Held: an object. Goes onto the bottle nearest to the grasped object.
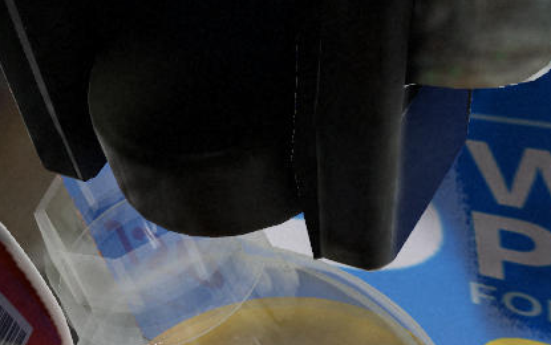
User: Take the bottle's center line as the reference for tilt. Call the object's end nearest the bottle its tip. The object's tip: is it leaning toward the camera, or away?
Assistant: away

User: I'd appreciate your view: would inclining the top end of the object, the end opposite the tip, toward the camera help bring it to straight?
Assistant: No

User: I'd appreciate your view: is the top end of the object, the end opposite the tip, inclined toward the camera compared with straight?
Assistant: Yes

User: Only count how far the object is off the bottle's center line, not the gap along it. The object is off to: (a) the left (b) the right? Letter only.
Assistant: b

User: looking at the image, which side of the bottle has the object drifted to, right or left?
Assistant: right

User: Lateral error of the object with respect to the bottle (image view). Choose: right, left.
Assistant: Right

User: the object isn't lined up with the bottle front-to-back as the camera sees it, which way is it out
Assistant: forward, toward the camera
